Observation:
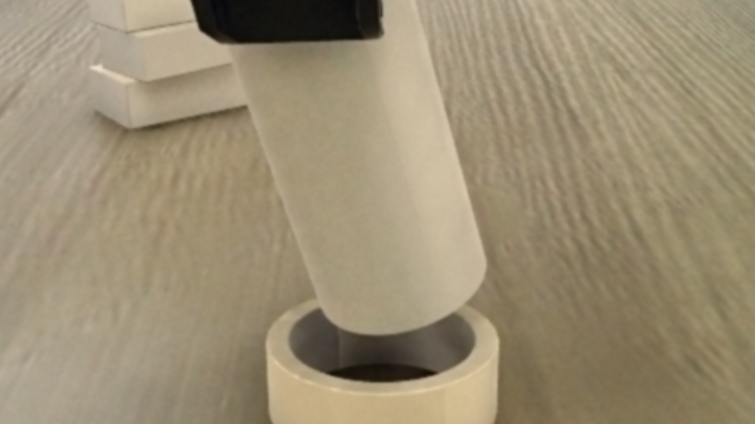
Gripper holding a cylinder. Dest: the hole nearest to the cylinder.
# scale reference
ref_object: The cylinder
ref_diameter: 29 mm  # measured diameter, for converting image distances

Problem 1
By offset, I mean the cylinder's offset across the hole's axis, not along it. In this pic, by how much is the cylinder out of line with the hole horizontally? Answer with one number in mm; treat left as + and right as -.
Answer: -3.7 mm
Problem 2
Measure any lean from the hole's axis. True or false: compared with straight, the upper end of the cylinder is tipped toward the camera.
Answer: True
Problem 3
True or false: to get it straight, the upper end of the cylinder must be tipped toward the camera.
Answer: False
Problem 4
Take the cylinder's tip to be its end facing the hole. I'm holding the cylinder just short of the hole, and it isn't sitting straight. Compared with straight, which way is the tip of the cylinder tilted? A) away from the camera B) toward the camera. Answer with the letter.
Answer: A
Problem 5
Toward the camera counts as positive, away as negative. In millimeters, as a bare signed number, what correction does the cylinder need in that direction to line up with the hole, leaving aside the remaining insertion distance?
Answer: -2.2
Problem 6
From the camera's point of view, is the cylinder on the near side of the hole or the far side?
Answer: The near side.
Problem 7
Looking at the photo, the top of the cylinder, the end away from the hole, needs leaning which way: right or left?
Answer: right
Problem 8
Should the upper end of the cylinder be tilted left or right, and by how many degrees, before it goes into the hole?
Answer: Right, 15 degrees
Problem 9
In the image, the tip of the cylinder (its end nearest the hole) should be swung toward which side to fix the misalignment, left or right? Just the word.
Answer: left
